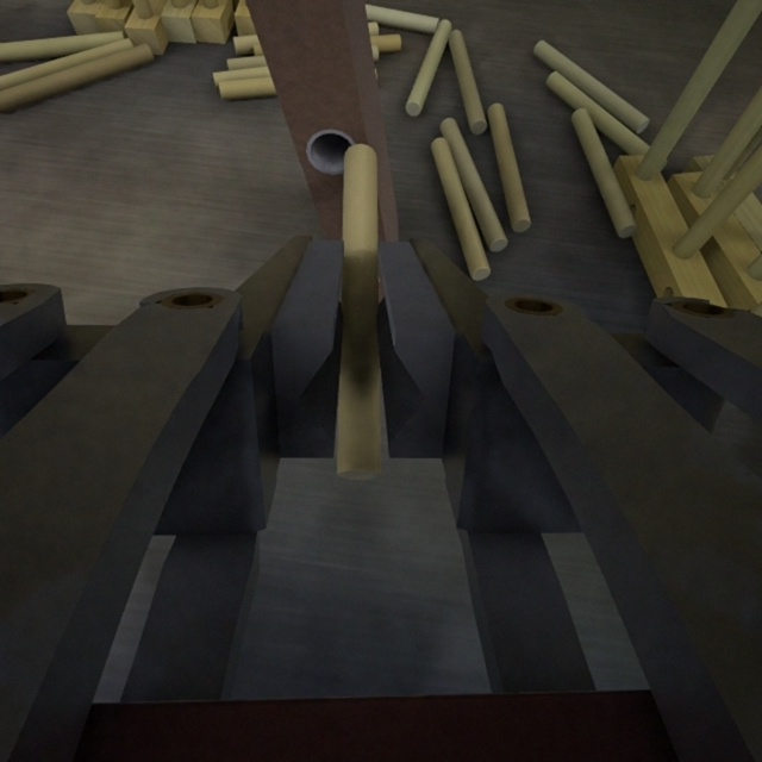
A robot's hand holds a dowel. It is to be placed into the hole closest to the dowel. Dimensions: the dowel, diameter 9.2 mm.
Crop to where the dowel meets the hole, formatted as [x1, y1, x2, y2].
[290, 90, 450, 250]
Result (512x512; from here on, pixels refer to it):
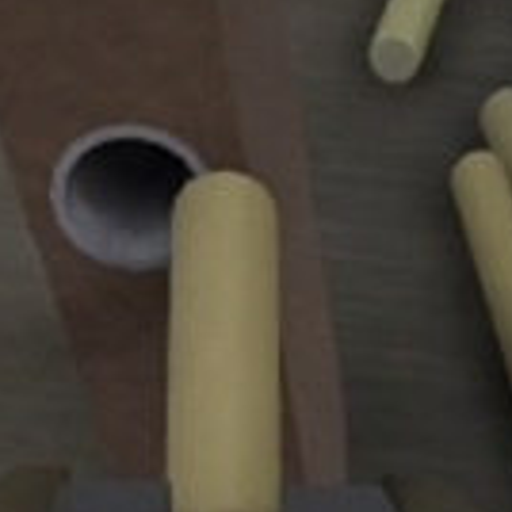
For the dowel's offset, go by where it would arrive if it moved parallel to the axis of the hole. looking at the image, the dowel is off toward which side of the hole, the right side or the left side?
the right side
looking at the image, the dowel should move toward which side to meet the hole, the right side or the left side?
the left side
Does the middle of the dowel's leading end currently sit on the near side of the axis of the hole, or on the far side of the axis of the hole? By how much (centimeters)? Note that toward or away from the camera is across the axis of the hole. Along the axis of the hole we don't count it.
0.1 cm to the near side
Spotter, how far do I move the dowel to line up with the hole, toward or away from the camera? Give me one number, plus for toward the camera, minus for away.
-1 mm
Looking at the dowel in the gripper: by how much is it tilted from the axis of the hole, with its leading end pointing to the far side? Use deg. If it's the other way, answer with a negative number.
-4.1
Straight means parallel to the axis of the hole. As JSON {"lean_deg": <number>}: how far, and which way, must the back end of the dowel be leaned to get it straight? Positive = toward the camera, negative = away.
{"lean_deg": 4.1}
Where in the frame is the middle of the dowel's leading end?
[225, 212]
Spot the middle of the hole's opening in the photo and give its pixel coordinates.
[133, 200]
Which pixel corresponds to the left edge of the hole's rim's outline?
[62, 195]
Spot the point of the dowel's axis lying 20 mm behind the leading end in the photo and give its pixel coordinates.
[224, 383]
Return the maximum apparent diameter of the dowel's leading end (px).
104
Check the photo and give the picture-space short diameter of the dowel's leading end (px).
84
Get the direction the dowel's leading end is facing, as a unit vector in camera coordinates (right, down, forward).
[-0.01, -0.92, 0.40]
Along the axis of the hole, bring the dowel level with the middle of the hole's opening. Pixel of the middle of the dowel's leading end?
[225, 197]
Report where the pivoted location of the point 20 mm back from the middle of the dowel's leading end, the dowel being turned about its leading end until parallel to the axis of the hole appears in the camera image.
[222, 371]
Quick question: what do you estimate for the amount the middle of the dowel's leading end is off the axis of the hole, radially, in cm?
0.8
